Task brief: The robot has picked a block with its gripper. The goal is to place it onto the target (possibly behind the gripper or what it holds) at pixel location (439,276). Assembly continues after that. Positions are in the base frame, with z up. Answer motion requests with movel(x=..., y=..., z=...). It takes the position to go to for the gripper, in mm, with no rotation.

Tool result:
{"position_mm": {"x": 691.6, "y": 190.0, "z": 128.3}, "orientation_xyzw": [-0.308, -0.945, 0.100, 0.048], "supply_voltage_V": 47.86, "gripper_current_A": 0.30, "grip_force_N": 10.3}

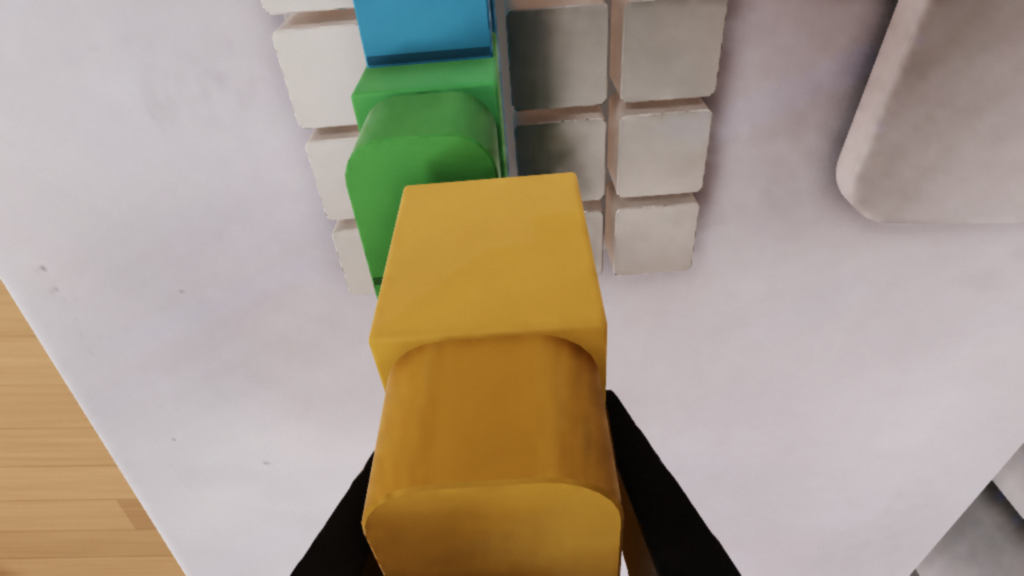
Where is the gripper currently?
{"x": 691.6, "y": 190.0, "z": 128.3}
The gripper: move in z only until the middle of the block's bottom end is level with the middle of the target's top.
movel(x=691.6, y=190.0, z=123.5)
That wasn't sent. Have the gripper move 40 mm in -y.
movel(x=691.6, y=150.0, z=128.3)
